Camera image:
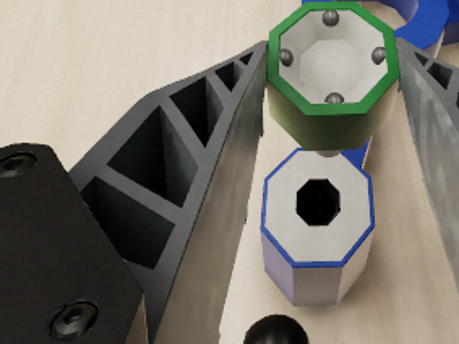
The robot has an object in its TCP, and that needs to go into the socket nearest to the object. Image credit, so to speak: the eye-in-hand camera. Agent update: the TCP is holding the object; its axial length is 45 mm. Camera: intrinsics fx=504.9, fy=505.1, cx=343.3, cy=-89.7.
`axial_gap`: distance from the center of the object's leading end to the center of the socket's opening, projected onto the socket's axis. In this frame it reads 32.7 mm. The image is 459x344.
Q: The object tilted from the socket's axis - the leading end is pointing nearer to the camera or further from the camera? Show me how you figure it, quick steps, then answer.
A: If it were straight, the object would be seen about 27° from end-on
It's seen about 24° from end-on
Its rear end leans 27 - 24 = 3° nearer to the camera, so its leading end points further from the camera
So: Further
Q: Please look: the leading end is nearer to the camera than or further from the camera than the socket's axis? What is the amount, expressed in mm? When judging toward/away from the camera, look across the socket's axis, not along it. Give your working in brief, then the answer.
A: Leading end at (328, 141), socket at (318, 201)
Gap along the axis ≈ 32.7 mm
Pushed straight in, it lands at (324, 189)
Its miss has a component of 12.4 px further from the camera
Scale that way ≈ 3.27 px/mm
Offset = 12.4 / 3.27 = 3.8 mm
So: Further, 3.8 mm
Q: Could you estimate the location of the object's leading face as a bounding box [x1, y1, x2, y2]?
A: [310, 123, 346, 159]
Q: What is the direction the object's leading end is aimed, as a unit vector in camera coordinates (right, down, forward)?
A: [-0.04, 0.75, 0.66]
